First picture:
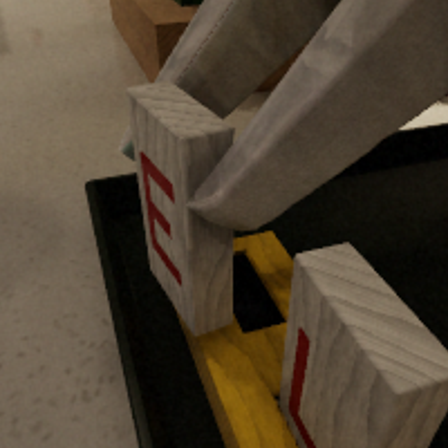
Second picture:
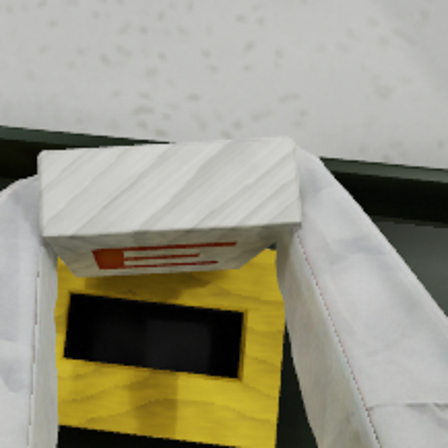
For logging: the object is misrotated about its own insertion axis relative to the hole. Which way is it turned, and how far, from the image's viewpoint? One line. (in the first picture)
counterclockwise 9 degrees
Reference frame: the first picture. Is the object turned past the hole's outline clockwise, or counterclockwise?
counterclockwise
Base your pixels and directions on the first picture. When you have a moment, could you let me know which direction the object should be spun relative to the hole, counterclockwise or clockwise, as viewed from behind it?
Clockwise
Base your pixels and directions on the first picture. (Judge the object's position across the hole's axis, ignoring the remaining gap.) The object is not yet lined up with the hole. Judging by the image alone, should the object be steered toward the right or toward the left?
Toward the right
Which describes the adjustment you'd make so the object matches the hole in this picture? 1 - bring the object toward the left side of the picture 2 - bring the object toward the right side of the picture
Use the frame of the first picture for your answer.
2
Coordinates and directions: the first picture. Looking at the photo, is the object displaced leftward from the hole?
Yes
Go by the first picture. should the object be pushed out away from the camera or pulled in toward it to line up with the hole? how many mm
pushed out away from the camera, 6 mm
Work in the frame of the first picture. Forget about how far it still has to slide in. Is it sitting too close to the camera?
Yes
